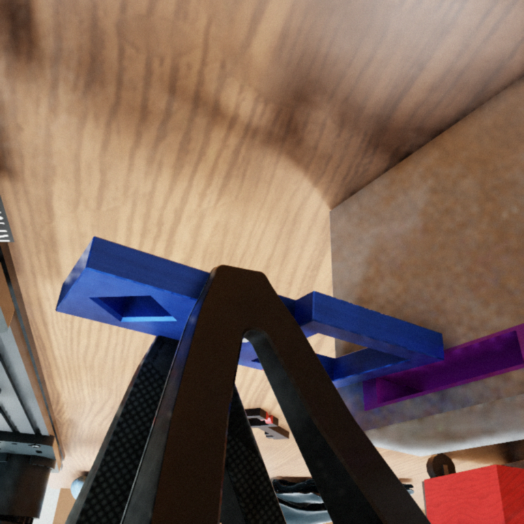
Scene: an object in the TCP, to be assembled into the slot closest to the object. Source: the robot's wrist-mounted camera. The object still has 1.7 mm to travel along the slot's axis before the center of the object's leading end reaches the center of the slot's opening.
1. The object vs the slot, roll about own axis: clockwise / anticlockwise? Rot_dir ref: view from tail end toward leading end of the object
Clockwise
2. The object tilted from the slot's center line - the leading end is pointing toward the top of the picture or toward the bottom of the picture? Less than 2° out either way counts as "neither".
Up
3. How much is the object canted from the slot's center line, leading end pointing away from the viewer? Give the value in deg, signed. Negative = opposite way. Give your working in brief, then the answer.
If it were straight, the object would be seen about 45° from end-on
It's seen about 48° from end-on
Its tail end leans 48 - 45 = 3° away from the viewer, so its leading end points toward the viewer
So: -3
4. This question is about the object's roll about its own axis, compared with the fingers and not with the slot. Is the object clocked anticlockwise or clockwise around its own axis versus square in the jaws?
Clockwise
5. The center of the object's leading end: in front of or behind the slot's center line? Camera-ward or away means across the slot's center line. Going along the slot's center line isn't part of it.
Behind
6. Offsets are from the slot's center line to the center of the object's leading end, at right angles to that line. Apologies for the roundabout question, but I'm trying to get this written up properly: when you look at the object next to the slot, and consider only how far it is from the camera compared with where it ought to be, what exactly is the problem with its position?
It's too far from the camera
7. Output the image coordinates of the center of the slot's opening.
(439, 370)
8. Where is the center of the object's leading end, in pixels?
(384, 363)
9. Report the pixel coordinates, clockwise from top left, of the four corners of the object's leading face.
(337, 366), (442, 333), (445, 360), (336, 388)
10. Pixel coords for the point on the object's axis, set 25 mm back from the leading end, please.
(311, 343)
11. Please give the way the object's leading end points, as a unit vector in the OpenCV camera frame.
[0.85, 0.30, 0.43]
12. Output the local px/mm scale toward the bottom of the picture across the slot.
4.0
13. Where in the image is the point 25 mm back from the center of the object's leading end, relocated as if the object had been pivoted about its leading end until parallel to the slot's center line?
(316, 340)
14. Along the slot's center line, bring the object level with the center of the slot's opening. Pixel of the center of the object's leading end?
(388, 364)
